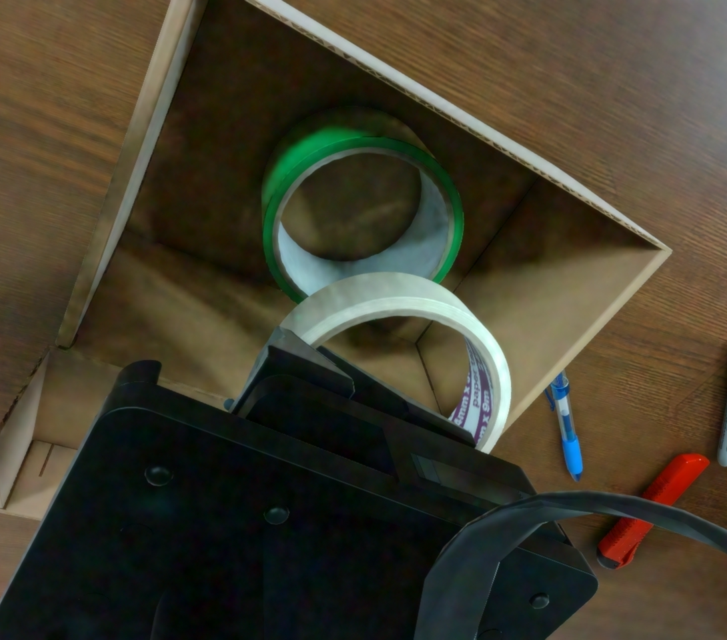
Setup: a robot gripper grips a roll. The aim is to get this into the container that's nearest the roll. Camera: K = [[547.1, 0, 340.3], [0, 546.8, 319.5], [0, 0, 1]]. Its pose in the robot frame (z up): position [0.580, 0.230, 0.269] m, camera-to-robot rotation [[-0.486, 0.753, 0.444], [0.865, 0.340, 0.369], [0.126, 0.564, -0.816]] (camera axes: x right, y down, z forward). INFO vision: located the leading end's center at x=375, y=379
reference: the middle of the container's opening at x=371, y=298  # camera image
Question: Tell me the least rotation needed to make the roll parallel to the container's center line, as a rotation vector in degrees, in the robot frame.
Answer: [-3, 9, 0]
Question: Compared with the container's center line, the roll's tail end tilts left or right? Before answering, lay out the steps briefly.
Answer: Leading end at x=375, y=379
10 mm back along its center line: x=380, y=393
If it were straight, that would be at x=379, y=397
The difference has a component of 1.9 px right
At about 2.66 px/mm, that's 1.9 / 2.66 = 0.7 mm
Its tail end leans asin(0.7 / 10) = 4° that way, so its leading end points left
=> Right
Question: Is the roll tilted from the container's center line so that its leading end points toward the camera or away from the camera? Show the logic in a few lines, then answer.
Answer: If it were straight, the roll would be seen about 42° from end-on
It's seen about 33° from end-on
Its tail end leans 42 - 33 = 9° toward the camera, so its leading end points away from the camera
=> Away
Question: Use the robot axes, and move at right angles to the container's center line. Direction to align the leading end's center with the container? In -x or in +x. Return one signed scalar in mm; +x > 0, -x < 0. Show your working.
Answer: Move right ≈ 7.6 mm, along [-0.70, 0.72, 0.00]
Move away from the camera ≈ -31.7 mm, along [0.72, 0.70, 0.00]
x: 7.6 × -0.7 + -31.7 × 0.72 = -28.1 mm
=> -28.1
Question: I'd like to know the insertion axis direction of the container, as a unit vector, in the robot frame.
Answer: [0.00, 0.00, -1.00]
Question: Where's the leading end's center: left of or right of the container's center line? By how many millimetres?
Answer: Left, 7.6 mm
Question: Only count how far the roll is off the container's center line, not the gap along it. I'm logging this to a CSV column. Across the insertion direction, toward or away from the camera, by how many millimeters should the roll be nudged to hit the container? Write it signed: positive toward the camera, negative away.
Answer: 31.7
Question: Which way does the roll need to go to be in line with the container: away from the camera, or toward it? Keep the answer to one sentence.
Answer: It needs to go toward the camera.
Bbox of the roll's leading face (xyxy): [260, 272, 484, 471]
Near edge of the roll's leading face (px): x=342, y=278
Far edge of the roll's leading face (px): x=402, y=463
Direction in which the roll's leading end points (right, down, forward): [-0.15, -0.42, 0.90]
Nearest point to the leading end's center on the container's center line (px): x=375, y=310
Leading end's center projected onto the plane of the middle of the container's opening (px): x=371, y=366
